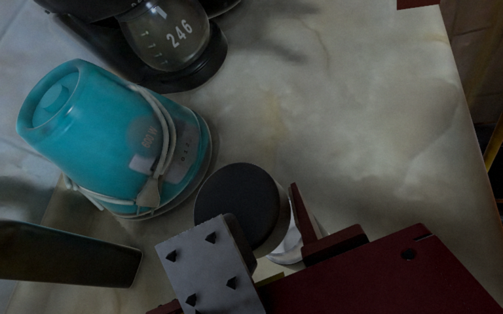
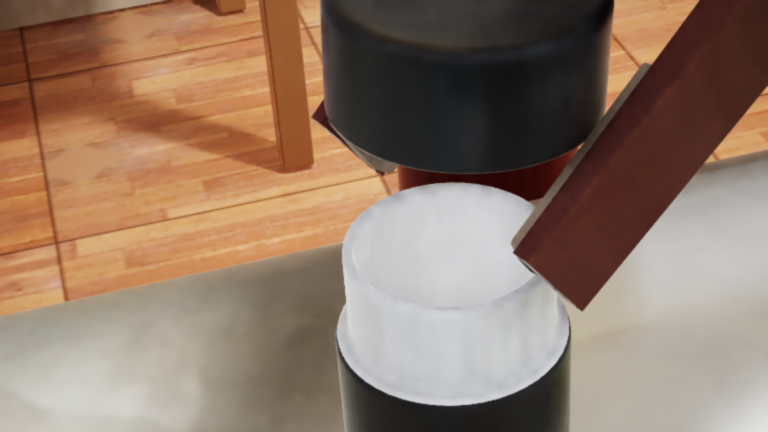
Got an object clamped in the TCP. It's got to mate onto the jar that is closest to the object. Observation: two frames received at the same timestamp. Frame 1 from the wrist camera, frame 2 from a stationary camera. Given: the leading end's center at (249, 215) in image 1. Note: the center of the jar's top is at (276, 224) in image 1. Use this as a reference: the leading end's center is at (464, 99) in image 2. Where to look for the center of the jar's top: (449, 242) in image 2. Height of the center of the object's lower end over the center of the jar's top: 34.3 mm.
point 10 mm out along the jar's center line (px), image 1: (271, 220)
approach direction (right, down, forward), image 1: [0.40, 0.43, 0.81]
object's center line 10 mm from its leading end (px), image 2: (465, 50)
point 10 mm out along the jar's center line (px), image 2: (447, 200)
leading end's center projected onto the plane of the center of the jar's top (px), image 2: (469, 251)
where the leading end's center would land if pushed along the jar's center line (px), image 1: (270, 228)

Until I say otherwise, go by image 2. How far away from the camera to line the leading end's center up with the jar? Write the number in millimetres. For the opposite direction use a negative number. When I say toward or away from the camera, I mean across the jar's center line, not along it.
3.1

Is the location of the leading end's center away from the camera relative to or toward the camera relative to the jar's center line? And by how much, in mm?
3.1 mm toward

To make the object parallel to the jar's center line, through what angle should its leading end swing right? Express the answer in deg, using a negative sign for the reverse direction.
3

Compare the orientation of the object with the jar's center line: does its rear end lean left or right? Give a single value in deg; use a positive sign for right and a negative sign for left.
3

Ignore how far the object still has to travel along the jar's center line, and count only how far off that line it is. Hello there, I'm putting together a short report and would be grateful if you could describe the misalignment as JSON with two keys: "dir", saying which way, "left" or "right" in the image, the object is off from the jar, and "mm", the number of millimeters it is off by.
{"dir": "right", "mm": 3.9}

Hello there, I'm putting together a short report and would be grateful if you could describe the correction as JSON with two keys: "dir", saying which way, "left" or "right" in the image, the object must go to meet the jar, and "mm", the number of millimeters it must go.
{"dir": "left", "mm": 3.9}

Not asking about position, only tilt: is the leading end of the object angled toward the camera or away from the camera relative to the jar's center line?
toward

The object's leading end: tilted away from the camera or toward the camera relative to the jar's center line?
toward

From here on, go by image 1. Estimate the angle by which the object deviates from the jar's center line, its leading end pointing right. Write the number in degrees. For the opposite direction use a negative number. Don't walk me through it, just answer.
-1

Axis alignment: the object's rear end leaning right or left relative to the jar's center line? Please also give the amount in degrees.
1° right
